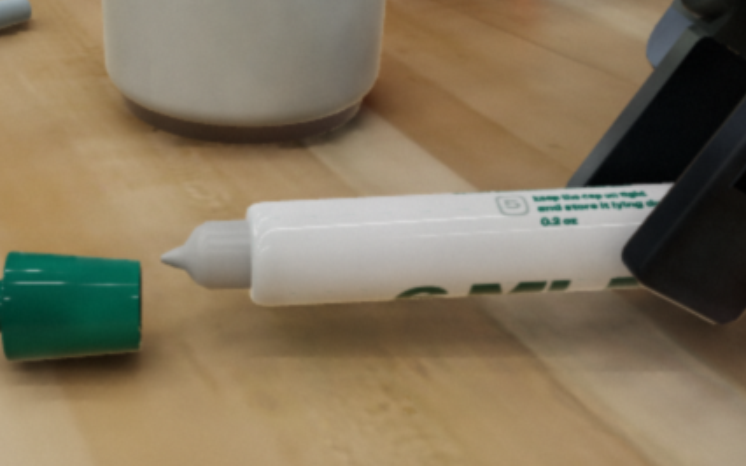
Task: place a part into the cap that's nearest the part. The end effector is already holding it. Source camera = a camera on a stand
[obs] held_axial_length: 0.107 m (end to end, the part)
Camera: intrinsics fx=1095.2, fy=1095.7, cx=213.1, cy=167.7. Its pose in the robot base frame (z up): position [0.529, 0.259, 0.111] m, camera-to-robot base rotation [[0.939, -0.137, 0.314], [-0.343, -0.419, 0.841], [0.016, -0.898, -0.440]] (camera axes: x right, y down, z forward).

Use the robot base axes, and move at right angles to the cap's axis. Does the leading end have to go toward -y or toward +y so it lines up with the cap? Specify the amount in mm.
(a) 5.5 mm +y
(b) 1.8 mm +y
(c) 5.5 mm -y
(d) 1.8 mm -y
c

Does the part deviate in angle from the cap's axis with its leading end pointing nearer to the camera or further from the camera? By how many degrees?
Further, 1 degree

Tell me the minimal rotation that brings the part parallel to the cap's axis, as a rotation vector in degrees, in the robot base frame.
[1, 2, -1]

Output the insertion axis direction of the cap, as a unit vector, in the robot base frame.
[-0.95, 0.31, 0.00]

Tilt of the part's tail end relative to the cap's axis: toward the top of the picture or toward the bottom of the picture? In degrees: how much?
Up, 2 degrees

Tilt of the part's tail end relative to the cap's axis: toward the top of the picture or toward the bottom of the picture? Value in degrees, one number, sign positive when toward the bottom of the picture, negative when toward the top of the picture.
-2
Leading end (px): (160, 258)
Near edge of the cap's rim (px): (139, 306)
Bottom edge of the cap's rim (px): (140, 347)
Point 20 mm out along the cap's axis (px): (259, 304)
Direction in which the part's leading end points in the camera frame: [-1.00, 0.05, -0.03]
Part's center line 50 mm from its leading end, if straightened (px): (452, 257)
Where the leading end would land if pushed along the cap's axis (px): (140, 258)
